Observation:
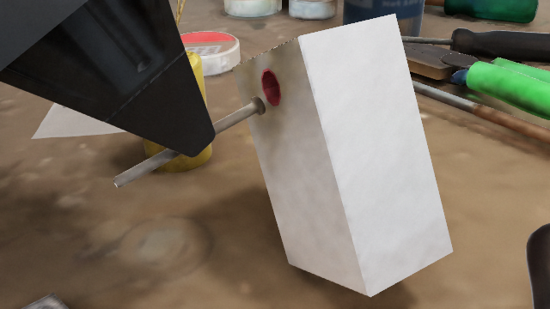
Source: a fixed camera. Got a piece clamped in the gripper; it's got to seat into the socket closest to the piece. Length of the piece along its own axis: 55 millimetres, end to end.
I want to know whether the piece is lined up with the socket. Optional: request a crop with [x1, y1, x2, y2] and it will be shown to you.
[190, 60, 300, 170]
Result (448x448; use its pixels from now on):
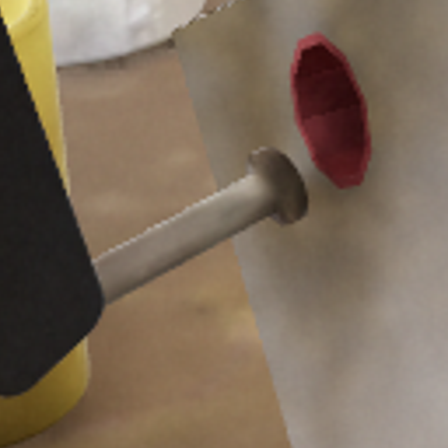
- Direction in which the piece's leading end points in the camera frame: [0.79, -0.48, 0.39]
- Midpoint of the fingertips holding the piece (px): [18, 342]
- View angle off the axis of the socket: 62.8°
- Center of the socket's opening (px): [329, 111]
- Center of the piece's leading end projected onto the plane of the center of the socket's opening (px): [322, 168]
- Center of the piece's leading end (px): [292, 177]
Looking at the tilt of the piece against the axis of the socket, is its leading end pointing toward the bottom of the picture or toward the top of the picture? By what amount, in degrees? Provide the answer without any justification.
Up, 11.1°
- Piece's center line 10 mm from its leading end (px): [195, 230]
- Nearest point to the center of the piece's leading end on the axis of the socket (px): [298, 120]
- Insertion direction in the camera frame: [0.85, -0.30, 0.43]
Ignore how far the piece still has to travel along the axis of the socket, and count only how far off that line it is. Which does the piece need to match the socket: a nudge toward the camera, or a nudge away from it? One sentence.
It needs a nudge toward the camera.
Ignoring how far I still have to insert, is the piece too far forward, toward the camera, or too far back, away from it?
It's too far back.
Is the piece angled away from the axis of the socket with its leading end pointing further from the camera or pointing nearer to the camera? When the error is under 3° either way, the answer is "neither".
neither
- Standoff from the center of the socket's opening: 3 mm
